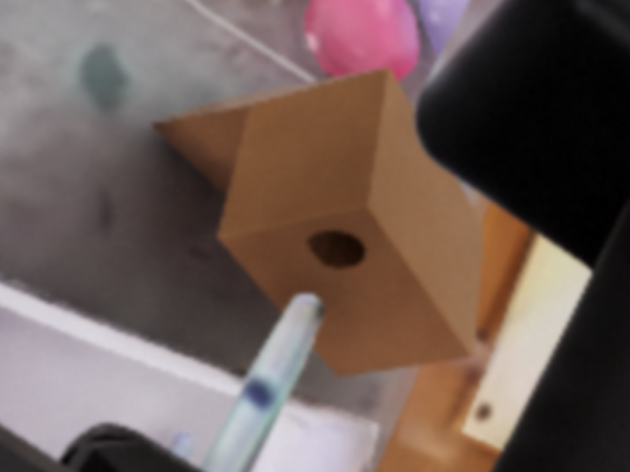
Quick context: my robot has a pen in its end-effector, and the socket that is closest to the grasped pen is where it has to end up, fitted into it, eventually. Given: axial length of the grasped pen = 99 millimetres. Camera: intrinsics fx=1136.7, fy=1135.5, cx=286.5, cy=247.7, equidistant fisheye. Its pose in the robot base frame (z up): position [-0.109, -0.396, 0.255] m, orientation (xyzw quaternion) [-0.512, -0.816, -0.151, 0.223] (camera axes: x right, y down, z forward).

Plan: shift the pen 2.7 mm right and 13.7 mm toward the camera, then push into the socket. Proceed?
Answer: Not yet. Swing the pen's tail end 13° right and 3° away from the camera, pivoting on its leading end. Then make that move, and slide it straight in.
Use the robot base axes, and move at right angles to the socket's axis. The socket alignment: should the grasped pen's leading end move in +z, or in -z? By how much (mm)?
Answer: 11.3 mm +z
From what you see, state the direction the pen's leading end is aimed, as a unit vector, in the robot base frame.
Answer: [-0.90, 0.28, -0.34]
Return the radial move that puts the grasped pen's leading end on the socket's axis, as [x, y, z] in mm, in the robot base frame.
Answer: [-6.0, -5.7, 11.3]
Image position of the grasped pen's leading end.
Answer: (311, 300)
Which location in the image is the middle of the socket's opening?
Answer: (335, 249)
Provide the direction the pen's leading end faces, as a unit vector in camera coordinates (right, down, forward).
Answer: [0.38, -0.69, 0.61]
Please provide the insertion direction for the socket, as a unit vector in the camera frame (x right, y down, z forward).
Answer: [0.16, -0.78, 0.60]
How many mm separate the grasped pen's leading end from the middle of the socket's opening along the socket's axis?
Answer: 2.7 mm
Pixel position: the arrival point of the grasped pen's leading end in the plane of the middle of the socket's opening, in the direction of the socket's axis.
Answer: (313, 289)
